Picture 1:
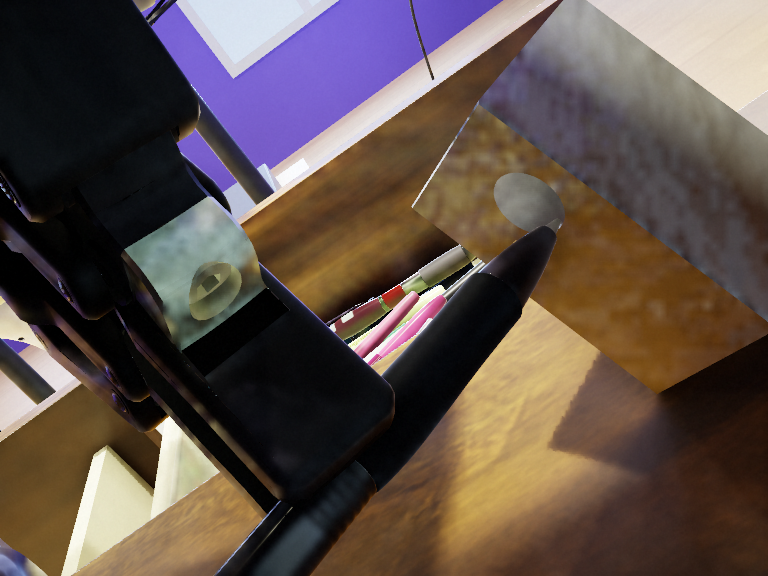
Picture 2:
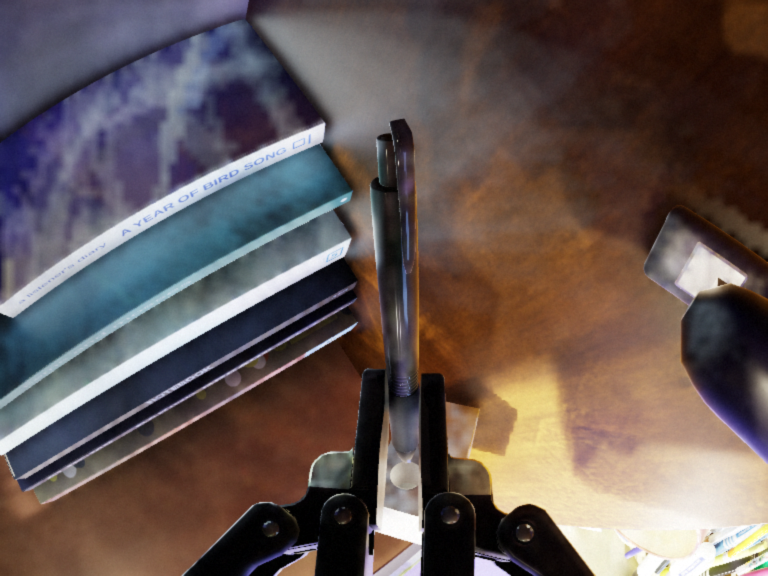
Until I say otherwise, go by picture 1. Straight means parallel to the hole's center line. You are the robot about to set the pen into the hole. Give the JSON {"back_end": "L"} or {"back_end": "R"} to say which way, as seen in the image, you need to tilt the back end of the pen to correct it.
{"back_end": "R"}
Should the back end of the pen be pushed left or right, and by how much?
Right, 4.5°
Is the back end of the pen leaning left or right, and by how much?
Left, 4.5°
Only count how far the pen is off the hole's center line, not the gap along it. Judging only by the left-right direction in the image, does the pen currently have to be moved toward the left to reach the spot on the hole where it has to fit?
Yes
